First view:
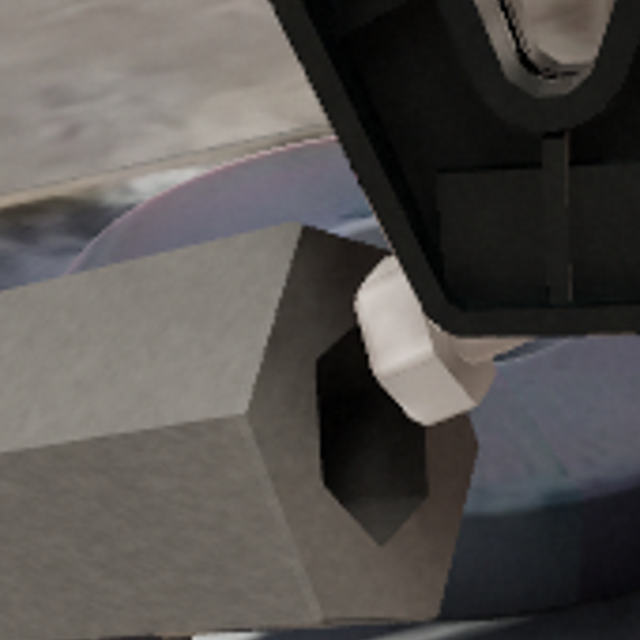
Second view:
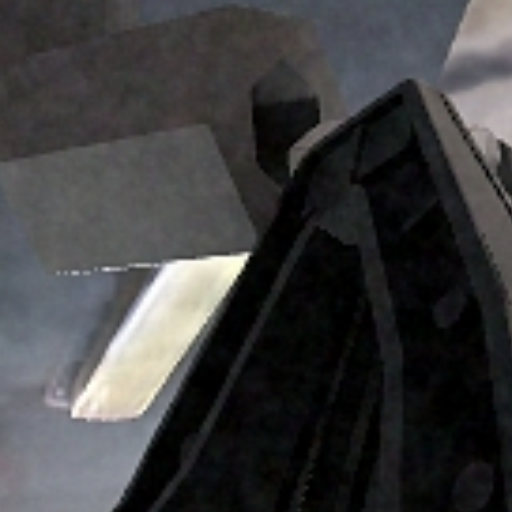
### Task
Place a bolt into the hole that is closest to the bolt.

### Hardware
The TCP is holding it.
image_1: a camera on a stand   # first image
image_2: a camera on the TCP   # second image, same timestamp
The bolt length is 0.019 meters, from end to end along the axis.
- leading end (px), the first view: (393, 348)
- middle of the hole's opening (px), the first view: (374, 432)
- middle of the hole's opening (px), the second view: (288, 128)
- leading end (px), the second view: (320, 177)
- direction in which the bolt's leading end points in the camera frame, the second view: [-0.74, 0.10, 0.67]
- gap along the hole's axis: 0.0039 m
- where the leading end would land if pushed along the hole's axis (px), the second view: (284, 182)
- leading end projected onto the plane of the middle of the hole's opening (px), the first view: (337, 358)
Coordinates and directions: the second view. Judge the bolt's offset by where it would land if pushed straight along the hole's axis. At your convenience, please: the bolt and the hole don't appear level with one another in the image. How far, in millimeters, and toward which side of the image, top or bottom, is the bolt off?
Toward the bottom, 4.9 mm
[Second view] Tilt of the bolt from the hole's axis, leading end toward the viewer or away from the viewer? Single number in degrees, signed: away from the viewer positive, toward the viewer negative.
15
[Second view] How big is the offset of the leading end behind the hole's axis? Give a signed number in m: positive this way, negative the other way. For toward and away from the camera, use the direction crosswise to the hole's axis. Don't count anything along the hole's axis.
-0.0022
